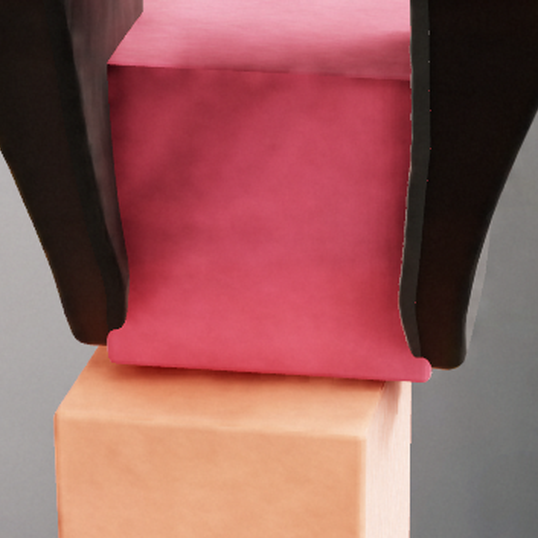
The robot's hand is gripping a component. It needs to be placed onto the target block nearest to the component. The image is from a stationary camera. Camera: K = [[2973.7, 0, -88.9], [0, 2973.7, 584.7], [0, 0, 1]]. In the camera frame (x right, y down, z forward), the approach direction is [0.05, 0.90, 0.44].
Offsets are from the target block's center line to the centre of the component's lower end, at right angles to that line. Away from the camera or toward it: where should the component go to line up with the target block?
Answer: Toward it

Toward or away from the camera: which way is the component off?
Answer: Away from the camera
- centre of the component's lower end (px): (284, 316)

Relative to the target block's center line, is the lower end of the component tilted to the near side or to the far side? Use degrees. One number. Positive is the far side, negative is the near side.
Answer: +1

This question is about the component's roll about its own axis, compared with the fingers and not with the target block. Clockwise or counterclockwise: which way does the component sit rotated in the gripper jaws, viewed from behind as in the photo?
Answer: Counterclockwise
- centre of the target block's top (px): (237, 363)

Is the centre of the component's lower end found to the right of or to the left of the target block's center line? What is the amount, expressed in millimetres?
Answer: 5.4 mm right
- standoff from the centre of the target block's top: 1.4 mm
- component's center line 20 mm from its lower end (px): (288, 152)

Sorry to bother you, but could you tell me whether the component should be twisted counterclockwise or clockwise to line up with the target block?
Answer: Clockwise

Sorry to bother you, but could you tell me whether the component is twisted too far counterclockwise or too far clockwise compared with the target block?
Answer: Counterclockwise
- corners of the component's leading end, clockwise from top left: (154, 254), (454, 269), (430, 386), (103, 366)
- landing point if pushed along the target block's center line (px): (284, 327)
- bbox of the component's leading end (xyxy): [103, 254, 454, 386]
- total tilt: 2°
